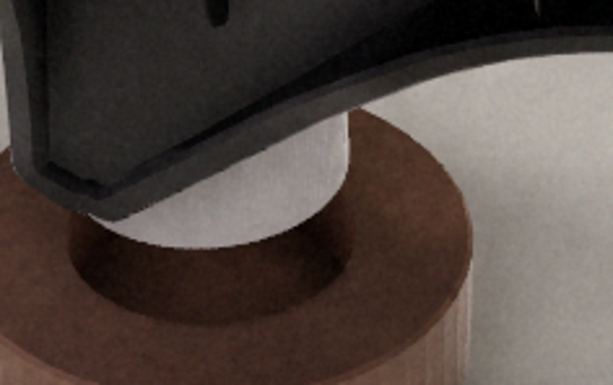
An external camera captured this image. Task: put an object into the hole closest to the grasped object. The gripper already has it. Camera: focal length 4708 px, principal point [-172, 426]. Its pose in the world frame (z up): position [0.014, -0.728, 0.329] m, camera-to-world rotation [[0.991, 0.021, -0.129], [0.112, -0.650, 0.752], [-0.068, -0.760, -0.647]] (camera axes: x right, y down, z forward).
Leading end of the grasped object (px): [208, 164]
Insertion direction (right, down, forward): [0.07, 0.76, 0.65]
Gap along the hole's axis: 5.8 mm
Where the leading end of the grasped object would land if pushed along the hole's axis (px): [208, 207]
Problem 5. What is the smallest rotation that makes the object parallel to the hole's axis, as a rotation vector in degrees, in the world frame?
[1, 3, 0]
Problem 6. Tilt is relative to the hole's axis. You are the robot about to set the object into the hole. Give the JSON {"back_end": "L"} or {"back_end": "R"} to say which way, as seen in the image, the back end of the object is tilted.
{"back_end": "L"}
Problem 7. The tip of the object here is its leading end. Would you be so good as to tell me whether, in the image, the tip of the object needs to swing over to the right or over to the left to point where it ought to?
It needs to swing 2° over to the left.
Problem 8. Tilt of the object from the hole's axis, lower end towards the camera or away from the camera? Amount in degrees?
1 degree towards
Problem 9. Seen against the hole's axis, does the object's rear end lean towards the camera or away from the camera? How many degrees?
1 degree away
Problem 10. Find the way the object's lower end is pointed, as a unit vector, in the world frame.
[0.04, -0.02, -1.00]
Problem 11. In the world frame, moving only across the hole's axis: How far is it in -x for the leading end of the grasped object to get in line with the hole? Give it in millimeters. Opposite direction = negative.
-0.4
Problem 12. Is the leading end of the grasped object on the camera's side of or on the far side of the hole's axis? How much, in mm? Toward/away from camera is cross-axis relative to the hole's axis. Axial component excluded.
4.5 mm to the far side
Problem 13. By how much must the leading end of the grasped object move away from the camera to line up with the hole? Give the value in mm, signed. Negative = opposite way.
-4.5
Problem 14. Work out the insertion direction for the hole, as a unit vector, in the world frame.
[0.00, 0.00, -1.00]
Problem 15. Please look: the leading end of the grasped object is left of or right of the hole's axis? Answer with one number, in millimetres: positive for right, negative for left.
-0.1
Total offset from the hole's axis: 4.5 mm
